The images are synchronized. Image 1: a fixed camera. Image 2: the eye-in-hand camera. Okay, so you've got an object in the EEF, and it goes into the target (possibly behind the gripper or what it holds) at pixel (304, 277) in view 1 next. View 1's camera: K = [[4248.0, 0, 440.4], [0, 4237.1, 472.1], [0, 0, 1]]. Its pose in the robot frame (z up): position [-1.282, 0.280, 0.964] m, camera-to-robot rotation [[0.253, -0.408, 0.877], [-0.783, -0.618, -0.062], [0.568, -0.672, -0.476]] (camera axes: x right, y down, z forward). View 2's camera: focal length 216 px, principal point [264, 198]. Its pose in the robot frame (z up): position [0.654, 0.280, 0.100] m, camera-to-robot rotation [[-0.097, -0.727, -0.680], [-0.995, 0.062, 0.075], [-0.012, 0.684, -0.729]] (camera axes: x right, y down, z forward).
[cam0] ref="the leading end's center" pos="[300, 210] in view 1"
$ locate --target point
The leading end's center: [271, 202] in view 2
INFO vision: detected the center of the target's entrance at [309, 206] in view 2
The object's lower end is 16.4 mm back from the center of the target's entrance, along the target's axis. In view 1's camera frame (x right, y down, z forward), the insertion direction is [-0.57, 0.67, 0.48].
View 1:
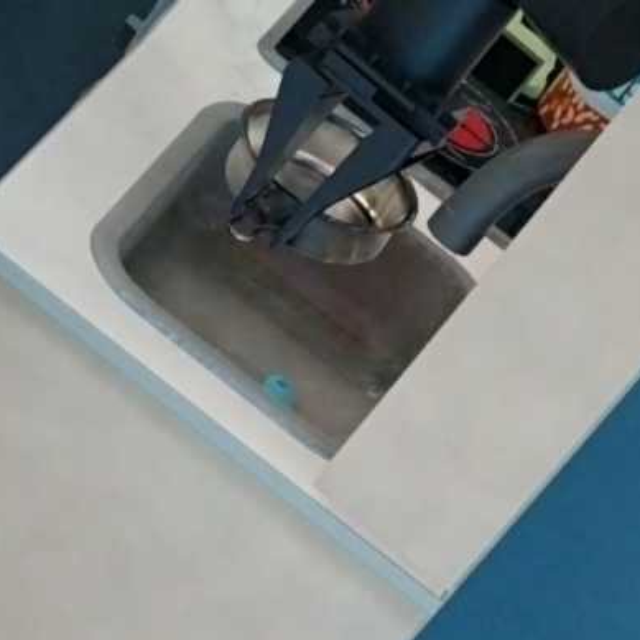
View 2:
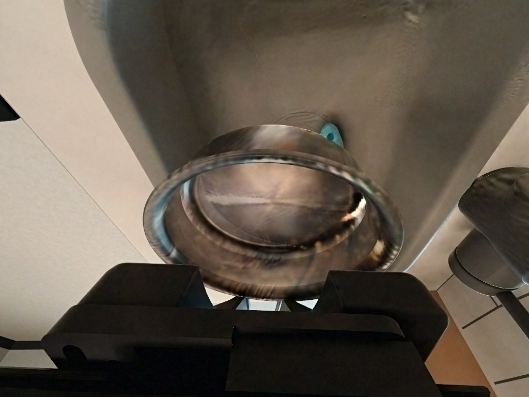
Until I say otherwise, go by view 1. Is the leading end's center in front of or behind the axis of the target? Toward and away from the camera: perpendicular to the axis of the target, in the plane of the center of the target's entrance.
Behind
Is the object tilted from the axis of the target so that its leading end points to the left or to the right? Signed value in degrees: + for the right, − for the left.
4
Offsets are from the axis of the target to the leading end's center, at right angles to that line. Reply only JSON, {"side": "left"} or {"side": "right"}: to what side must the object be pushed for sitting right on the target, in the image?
{"side": "right"}
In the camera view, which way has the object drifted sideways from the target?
To the left
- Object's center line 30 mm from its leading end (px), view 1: [329, 164]
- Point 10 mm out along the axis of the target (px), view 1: [316, 263]
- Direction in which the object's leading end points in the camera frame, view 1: [-0.50, 0.71, 0.50]
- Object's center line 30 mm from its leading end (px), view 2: [267, 254]
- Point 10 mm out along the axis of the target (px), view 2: [312, 218]
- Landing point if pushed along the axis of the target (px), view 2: [271, 181]
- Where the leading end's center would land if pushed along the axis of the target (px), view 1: [281, 233]
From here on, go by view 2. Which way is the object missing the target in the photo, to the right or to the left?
It's missing it to the left.
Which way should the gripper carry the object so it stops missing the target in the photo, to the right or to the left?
It should carry it to the right.
